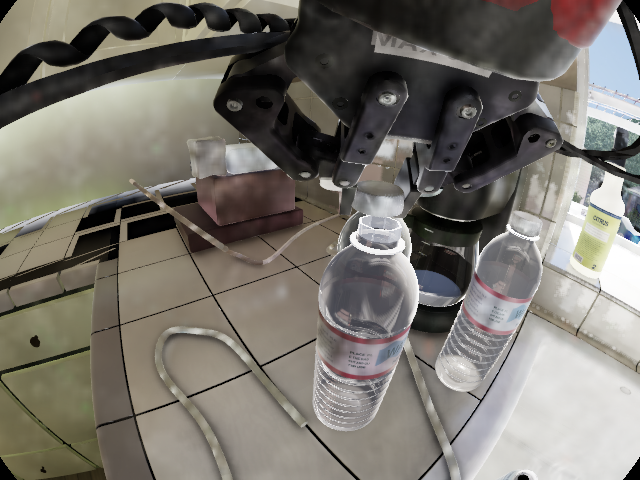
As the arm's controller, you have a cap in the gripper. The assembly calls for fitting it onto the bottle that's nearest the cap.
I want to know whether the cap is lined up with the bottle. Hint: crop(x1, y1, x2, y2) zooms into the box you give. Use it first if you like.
crop(310, 170, 410, 270)
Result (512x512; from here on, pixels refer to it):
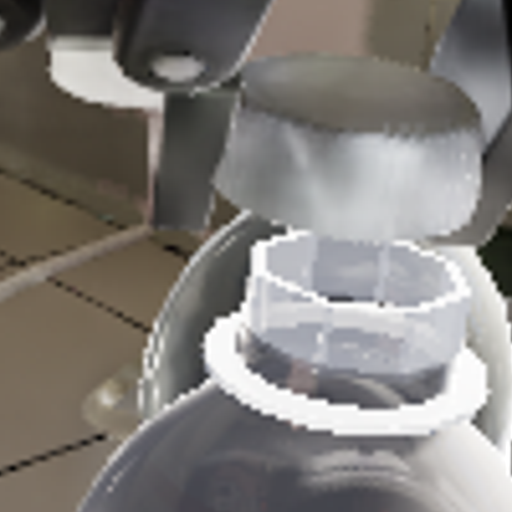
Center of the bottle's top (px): [360, 267]
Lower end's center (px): [342, 186]
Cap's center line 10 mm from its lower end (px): [353, 102]
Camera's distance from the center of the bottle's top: 14.8 cm
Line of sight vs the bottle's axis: 69.3°
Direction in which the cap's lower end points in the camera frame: [-0.03, 0.86, 0.50]
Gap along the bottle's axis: 6.2 mm
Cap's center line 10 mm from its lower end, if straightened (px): [353, 100]
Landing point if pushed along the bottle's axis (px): [336, 237]
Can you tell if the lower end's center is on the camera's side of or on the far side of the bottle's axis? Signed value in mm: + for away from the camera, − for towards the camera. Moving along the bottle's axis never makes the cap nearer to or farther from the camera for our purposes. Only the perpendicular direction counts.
8.2
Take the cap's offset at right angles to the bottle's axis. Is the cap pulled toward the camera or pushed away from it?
pushed
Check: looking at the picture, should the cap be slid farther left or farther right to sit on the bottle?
Farther right
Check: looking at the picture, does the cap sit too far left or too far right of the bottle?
Too far left
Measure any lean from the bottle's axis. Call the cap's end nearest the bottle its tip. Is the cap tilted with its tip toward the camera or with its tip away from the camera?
It's tilted 4.4° with its tip away from the camera.
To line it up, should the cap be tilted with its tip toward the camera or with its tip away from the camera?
Tilt it 4.4° with its tip toward the camera.
